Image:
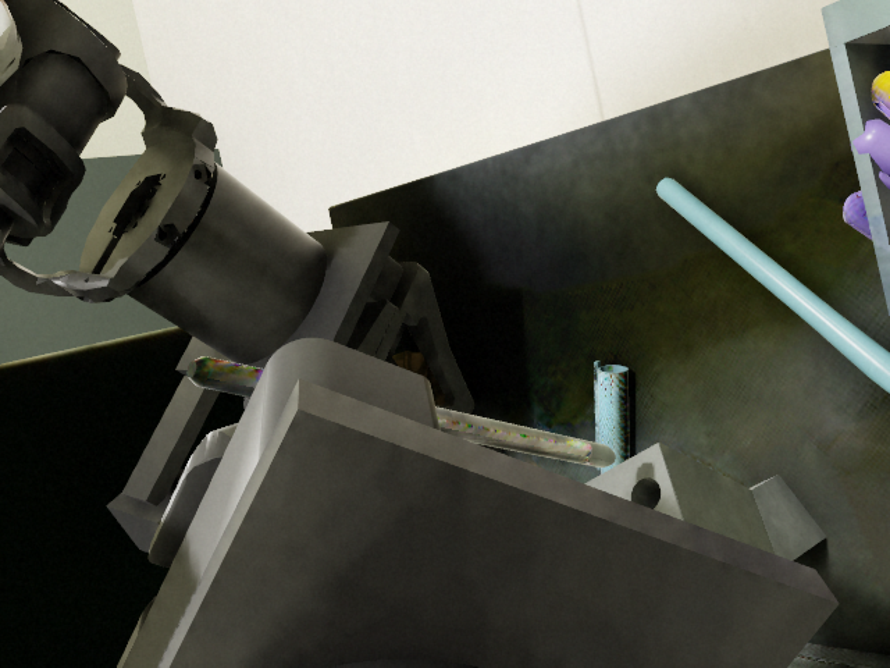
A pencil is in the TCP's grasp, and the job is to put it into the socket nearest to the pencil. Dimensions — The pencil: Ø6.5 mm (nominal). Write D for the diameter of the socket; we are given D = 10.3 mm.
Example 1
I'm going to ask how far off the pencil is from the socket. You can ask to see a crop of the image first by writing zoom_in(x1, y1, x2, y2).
zoom_in(550, 400, 690, 540)
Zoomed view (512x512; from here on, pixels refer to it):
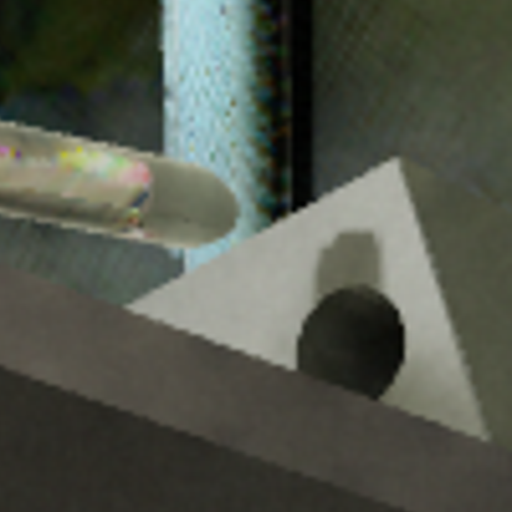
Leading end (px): (214, 211)
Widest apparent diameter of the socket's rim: 130 px
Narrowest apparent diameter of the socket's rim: 106 px
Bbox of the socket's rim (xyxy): [295, 285, 405, 411]
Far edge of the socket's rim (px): (301, 325)
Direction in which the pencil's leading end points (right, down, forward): [0.70, 0.21, 0.68]
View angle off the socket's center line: 37 degrees

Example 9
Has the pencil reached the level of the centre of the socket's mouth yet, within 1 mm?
No
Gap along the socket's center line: 18.9 mm
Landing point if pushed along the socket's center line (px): (354, 277)

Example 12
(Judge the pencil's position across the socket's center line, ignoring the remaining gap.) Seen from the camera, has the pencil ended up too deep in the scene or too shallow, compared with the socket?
Too deep

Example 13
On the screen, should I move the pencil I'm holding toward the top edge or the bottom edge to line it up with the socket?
bottom

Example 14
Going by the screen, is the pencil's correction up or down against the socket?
The correction is down on the screen.

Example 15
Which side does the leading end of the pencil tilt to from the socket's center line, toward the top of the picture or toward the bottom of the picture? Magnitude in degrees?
8 degrees up

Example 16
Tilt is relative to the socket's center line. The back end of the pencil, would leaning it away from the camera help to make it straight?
Yes

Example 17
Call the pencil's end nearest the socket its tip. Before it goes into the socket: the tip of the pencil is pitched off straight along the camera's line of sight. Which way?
Away from the lens
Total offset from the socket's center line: 5.9 mm
